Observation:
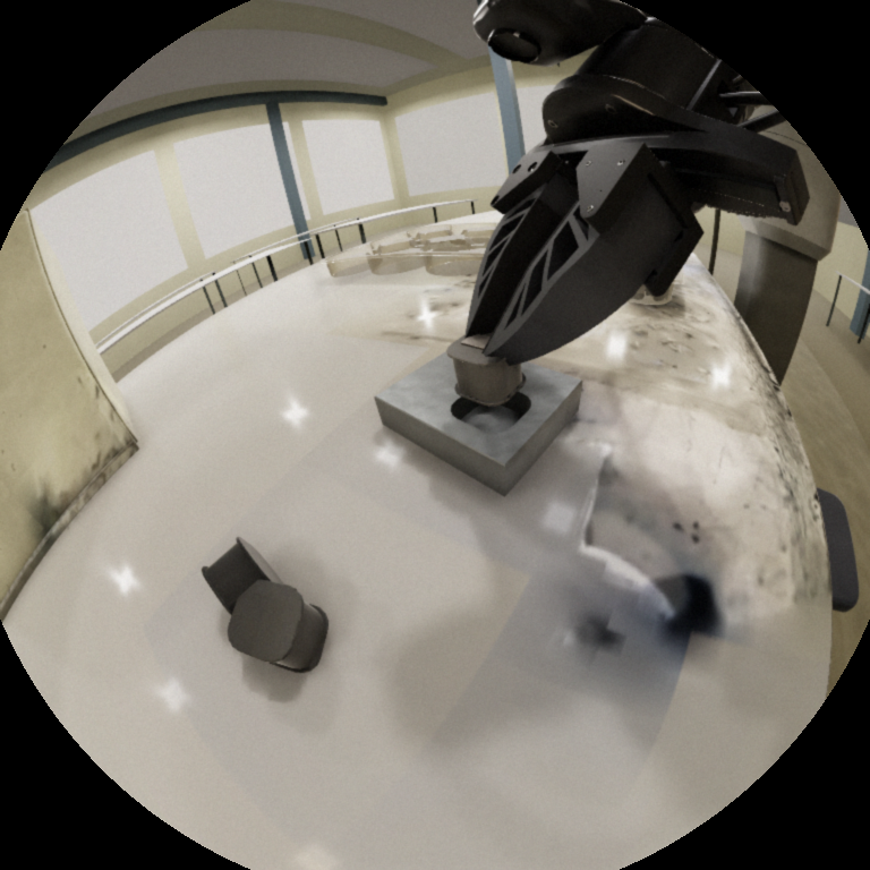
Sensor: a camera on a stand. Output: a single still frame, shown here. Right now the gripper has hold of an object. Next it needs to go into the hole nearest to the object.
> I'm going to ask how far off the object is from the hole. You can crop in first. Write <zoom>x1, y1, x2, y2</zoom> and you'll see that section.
<zoom>410, 300, 580, 470</zoom>
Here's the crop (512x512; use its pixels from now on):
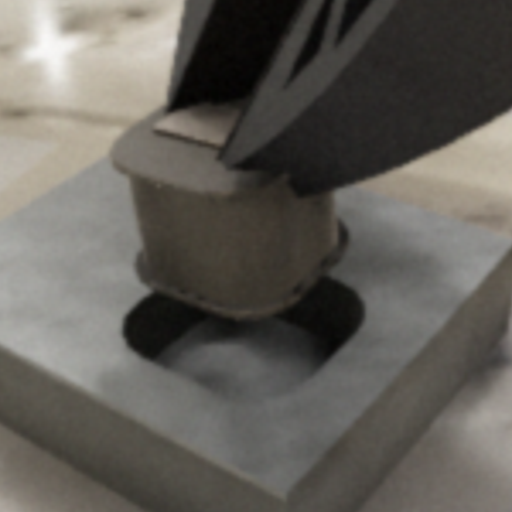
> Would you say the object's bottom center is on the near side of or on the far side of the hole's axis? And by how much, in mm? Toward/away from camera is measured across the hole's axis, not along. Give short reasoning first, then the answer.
Bottom at x=242, y=253, hole at x=244, y=316
Gap along the axis ≈ 10.4 mm
Pushed straight in, it lands at x=246, y=310
Its miss has a component of 6.1 px to the far side
Scale that way ≈ 4.03 px/mm
Offset = 6.1 / 4.03 = 1.5 mm
Answer: Far side, 1.5 mm
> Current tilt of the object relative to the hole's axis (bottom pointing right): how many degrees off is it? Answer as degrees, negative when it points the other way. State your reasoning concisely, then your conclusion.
Bottom at x=242, y=253
20 mm back along its center line: x=224, y=131
If it were straight, that would be at x=234, y=128
The difference has a component of 10.4 px left
At about 7.53 px/mm, that's 10.4 / 7.53 = 1.4 mm
Its upper end leans asin(1.4 / 20) = 4° that way, so its bottom points right
Answer: 4
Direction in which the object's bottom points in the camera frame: [0.22, 0.71, 0.67]
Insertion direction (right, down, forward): [0.15, 0.74, 0.66]
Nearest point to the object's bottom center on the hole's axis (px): x=240, y=259
